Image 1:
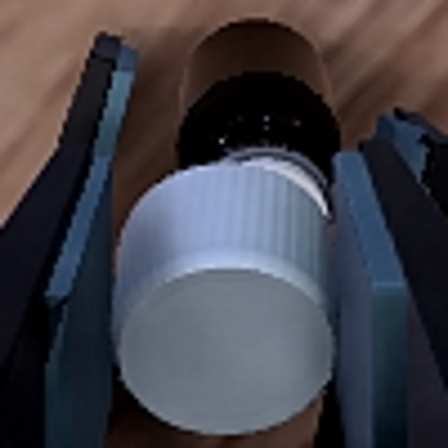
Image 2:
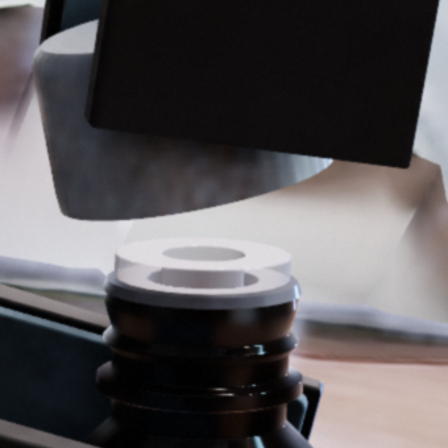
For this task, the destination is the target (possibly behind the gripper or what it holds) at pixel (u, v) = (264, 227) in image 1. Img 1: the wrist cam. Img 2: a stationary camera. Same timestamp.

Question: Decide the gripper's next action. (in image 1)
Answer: Tilt the gripped piece's rear end 12.7 deg to the near side, pivoting on its leading end. Shift the gripped piece 5 mm right. Then guide it straight on.
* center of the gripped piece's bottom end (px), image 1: [227, 252]
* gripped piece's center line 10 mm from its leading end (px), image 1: [226, 312]
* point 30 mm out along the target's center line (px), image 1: [275, 369]
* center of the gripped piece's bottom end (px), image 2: [197, 182]
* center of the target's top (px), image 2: [203, 253]
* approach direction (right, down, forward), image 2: [-0.04, 0.98, 0.19]
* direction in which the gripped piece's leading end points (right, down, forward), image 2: [0.18, 0.96, 0.22]
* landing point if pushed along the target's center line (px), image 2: [195, 243]
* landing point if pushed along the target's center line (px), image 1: [226, 228]
